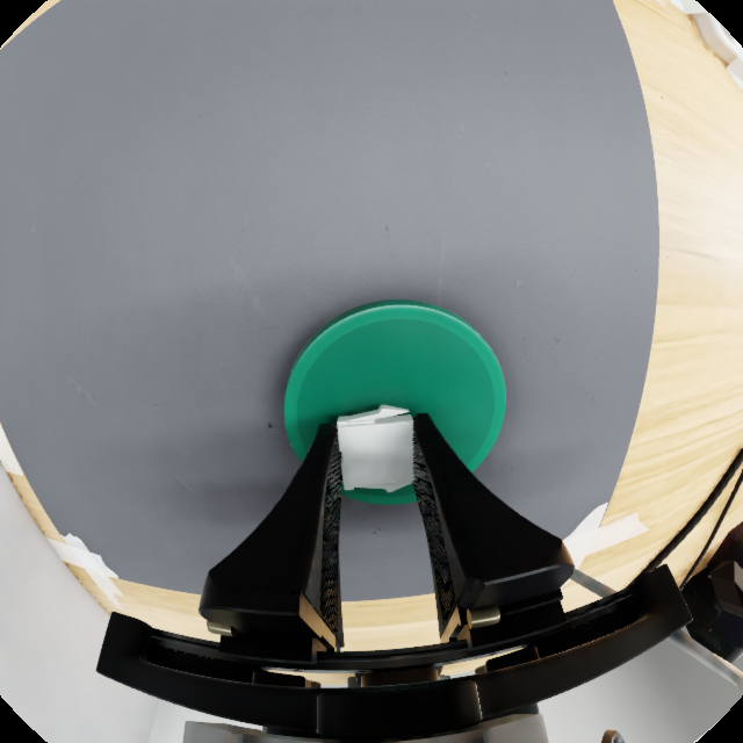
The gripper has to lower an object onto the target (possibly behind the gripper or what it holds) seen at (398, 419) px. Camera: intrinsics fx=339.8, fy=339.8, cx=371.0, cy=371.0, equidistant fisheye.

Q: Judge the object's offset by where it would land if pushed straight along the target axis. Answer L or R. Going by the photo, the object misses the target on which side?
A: L

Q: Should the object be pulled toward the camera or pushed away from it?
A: pulled

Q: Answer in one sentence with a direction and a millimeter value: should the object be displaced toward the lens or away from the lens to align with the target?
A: It should be displaced 6 mm toward the lens.

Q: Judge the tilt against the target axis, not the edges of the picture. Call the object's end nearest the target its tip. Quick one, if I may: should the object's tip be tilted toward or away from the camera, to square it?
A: Toward
